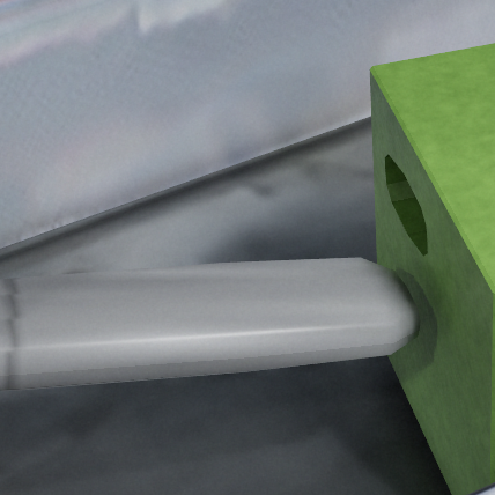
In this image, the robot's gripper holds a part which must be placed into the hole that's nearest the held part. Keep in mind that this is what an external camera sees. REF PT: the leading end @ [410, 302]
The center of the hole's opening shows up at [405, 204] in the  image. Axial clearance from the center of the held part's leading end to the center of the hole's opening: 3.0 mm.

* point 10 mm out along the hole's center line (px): [341, 218]
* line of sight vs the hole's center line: 77 degrees
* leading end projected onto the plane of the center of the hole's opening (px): [429, 298]
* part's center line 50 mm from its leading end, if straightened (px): [71, 382]
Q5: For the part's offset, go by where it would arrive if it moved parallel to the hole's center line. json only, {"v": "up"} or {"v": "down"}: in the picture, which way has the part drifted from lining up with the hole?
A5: {"v": "down"}
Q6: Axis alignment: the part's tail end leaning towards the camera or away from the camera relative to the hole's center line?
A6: towards
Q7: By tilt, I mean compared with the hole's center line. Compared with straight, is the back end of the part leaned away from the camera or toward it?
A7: Toward the camera
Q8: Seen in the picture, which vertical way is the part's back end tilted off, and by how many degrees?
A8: Up, 9°
